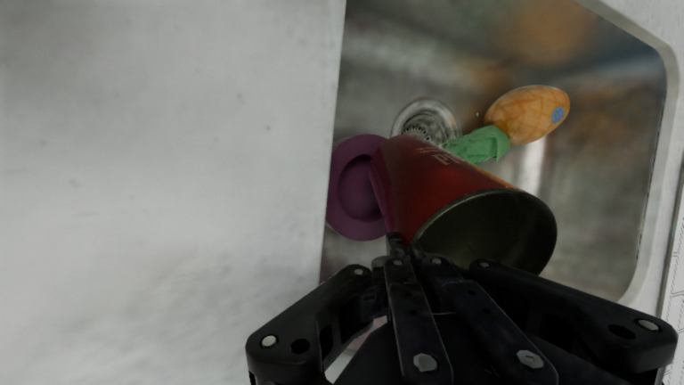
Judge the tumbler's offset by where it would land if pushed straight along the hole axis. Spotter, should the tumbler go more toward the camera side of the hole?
Yes
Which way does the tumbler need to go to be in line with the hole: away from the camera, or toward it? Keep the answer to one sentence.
It needs to go toward the camera.
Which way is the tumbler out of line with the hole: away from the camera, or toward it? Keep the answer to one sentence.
It is out of line away from the camera.
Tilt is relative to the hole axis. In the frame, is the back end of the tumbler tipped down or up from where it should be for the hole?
down
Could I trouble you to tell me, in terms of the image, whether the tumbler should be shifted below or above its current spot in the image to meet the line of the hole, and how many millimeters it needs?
Below, 26 mm
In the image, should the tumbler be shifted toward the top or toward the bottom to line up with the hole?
Toward the bottom
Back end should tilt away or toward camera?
away
